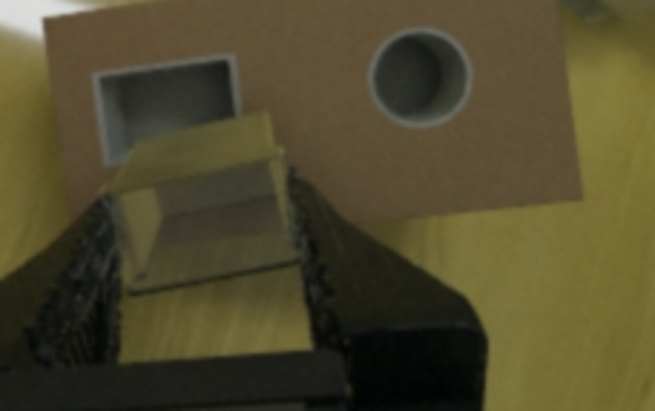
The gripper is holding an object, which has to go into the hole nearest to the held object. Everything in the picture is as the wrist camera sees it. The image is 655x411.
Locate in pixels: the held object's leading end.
(213, 165)
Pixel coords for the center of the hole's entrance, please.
(168, 110)
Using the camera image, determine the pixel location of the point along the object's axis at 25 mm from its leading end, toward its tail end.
(209, 189)
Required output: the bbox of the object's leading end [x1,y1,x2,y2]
[139, 109, 287, 218]
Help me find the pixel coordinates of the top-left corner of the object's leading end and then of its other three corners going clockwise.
(139, 138), (267, 109), (287, 192), (161, 218)
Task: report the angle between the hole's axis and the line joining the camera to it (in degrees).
8
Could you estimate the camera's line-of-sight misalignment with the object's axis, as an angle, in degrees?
16
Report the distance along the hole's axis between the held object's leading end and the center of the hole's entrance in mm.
Unclear from nearly end-on: roughly 0 to 12 mm. A side view would help.
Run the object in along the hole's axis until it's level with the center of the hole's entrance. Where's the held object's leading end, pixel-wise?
(214, 163)
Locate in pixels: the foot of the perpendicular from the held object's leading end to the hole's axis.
(166, 111)
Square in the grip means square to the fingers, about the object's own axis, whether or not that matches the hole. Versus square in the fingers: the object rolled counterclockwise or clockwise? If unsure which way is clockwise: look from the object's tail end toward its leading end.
Counterclockwise
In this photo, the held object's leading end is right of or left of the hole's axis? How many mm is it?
14.9 mm right
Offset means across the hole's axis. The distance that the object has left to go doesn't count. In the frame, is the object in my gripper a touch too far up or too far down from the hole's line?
down
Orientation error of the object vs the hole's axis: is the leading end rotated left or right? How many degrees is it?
1° left
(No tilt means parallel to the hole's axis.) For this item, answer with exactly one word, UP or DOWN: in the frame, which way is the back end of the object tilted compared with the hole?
DOWN
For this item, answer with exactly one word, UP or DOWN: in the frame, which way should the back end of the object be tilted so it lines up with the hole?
UP
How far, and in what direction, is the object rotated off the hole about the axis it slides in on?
6 degrees counterclockwise
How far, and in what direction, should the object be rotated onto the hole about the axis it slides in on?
6 degrees clockwise
